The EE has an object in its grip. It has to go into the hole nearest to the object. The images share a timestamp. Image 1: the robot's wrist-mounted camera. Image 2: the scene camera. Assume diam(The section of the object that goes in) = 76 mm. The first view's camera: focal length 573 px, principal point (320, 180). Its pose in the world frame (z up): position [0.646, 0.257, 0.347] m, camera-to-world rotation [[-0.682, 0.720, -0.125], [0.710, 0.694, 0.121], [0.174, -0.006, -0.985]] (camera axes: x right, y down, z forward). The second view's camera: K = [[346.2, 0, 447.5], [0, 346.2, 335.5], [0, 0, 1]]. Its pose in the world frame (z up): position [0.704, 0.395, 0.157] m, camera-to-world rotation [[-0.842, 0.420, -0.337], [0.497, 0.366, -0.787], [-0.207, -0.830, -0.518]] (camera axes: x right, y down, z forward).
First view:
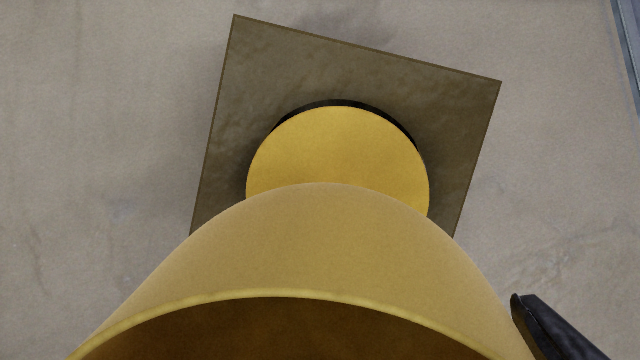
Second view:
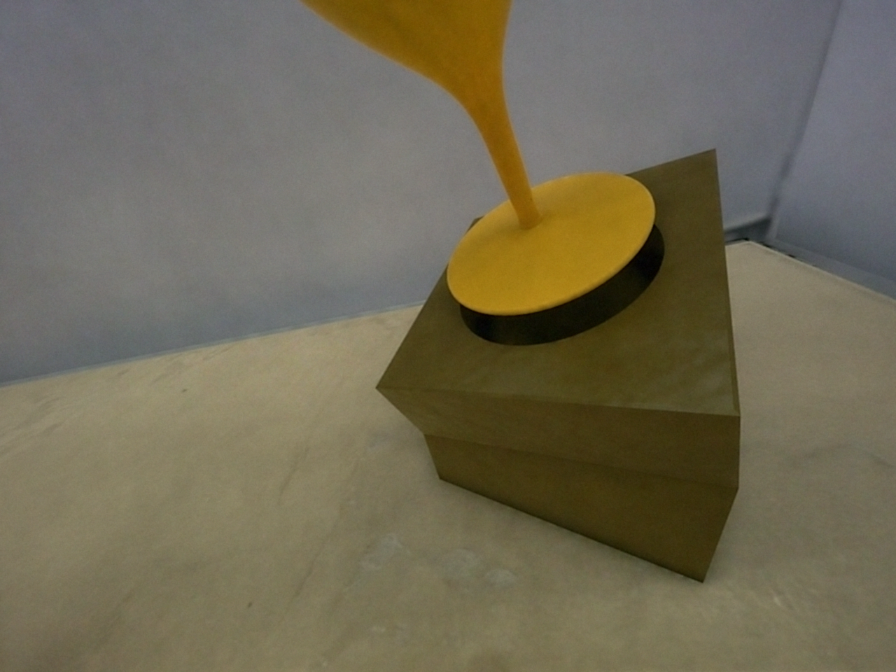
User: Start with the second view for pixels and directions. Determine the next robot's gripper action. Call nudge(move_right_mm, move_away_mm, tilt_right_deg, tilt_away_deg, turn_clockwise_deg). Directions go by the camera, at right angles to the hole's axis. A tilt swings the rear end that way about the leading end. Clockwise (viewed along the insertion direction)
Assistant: nudge(-0.6, -0.3, -1, 4, 0)

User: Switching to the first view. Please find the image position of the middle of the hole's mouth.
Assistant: (337, 189)

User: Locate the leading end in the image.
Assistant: (336, 196)

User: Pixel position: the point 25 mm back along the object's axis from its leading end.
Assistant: (335, 216)

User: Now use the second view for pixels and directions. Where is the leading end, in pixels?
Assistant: (538, 240)

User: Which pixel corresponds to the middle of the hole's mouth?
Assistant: (548, 269)

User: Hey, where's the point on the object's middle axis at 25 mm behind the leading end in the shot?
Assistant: (515, 181)

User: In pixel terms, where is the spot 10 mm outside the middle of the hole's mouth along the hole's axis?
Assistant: (540, 249)

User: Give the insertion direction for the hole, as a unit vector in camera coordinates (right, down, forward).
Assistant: [0.48, 0.66, 0.58]

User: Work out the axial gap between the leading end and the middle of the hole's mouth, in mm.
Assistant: 13.6

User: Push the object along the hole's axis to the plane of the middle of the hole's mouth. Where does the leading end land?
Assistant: (549, 268)

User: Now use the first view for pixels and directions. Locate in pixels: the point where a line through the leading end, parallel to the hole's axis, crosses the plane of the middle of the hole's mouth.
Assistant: (338, 188)
